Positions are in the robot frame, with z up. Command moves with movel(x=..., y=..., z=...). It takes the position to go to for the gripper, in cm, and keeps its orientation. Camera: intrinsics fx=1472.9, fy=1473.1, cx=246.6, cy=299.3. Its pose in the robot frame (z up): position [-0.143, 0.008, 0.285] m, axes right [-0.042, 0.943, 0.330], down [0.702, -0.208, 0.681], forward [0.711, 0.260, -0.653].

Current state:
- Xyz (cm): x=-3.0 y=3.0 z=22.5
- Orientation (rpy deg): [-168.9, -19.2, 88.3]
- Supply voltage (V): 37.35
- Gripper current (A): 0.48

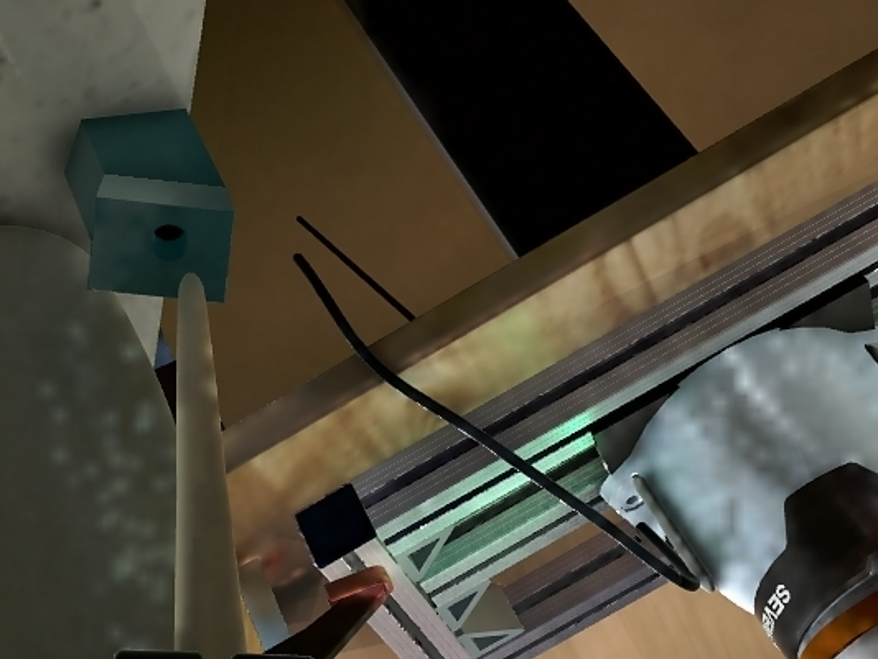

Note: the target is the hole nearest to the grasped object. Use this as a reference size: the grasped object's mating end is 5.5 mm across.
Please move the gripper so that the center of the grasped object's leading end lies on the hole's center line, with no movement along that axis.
movel(x=-3.6, y=2.7, z=22.0)

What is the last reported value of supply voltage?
37.35 V
